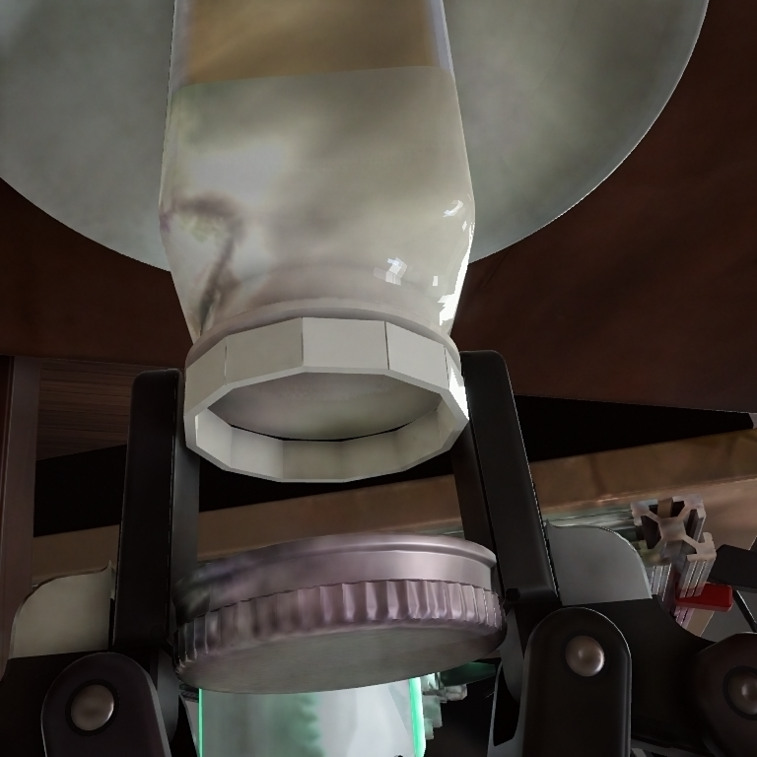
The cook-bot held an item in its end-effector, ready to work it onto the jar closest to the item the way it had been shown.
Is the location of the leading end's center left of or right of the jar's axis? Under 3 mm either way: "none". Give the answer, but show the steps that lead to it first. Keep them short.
Leading end at (336,586), jar at (326,433)
Gap along the axis ≈ 18.6 mm
Pushed straight on, it lands at (331,458)
Its miss has a component of 4.1 px right
Scale that way ≈ 7.1 px/mm
Offset = 4.1 / 7.1 = 0.6 mm
Answer: none
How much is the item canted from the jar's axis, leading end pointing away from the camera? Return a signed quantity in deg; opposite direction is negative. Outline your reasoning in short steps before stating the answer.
If it were straight, the item would be seen about 77° from end-on
It's seen about 75° from end-on
Its rear end leans 77 - 75 = 2° closer to the camera, so its leading end points farther from the camera
Answer: 2
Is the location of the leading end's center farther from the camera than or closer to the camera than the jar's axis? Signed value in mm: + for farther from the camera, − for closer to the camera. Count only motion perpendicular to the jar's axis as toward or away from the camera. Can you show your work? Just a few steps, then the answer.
Leading end at (336,586), jar at (326,433)
Gap along the axis ≈ 18.6 mm
Pushed straight on, it lands at (331,458)
Its miss has a component of 24.8 px farther from the camera
Scale that way ≈ 2.77 px/mm
Offset = 24.8 / 2.77 = 9.0 mm
Answer: 9.0
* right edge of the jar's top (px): (466,427)
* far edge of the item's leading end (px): (338,623)
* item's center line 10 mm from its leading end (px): (344,663)
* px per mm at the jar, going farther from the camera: 3.0
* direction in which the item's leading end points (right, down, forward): [-0.12, -0.86, 0.49]
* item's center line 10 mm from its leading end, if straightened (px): (339,664)
